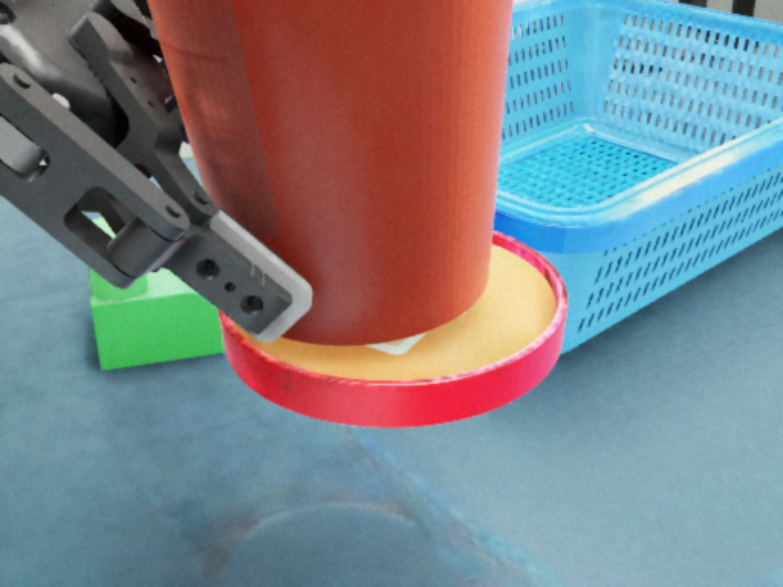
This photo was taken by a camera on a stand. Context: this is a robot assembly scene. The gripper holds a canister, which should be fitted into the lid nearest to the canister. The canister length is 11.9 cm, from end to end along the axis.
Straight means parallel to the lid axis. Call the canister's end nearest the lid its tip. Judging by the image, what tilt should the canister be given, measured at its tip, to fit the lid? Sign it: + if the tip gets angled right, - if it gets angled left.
-4°
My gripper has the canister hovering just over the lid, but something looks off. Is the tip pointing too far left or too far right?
Too far right.
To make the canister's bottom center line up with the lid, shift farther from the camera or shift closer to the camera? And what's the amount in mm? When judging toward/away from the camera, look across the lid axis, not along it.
1.2 mm farther
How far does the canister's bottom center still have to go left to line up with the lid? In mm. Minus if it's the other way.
-9.9
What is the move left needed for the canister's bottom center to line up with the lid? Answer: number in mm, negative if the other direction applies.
-9.9
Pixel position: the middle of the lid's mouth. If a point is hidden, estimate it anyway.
(392, 289)
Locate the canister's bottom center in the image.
(362, 282)
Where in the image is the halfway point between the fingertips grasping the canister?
(306, 258)
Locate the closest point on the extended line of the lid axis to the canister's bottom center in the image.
(392, 280)
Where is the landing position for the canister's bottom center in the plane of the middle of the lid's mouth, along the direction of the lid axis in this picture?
(362, 291)
